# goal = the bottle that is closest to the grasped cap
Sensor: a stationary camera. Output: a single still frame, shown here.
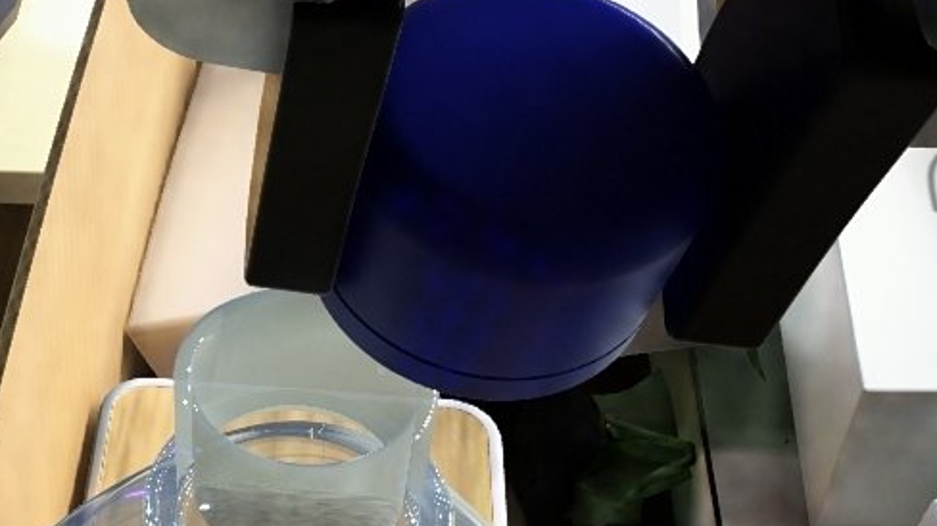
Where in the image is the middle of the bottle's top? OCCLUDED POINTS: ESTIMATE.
x=304, y=376
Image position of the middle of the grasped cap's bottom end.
x=474, y=253
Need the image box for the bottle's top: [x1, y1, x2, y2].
[172, 283, 439, 480]
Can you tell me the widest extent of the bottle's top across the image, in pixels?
267 px
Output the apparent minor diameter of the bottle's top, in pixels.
193 px
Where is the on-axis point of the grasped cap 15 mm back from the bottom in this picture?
x=515, y=155
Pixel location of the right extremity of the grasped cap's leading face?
x=649, y=282
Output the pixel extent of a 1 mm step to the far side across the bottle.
7.7
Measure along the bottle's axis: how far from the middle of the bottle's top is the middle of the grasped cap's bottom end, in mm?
12.5 mm
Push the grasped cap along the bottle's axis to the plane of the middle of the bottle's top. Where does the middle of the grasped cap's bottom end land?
x=458, y=346
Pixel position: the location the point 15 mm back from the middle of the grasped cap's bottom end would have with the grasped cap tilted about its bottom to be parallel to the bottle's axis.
x=497, y=125
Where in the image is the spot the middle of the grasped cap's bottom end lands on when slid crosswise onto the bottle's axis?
x=310, y=284
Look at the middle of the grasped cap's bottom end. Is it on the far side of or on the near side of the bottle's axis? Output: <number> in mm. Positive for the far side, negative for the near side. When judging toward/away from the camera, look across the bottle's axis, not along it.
+6.4
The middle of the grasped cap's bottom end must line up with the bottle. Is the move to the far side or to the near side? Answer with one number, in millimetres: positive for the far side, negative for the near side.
-6.4
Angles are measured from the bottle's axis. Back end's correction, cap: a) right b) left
b
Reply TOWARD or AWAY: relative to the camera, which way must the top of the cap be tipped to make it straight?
AWAY
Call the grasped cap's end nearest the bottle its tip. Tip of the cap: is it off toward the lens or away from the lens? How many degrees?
Away from the lens, 13°
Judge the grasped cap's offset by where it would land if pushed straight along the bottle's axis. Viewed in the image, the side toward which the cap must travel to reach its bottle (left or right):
Left
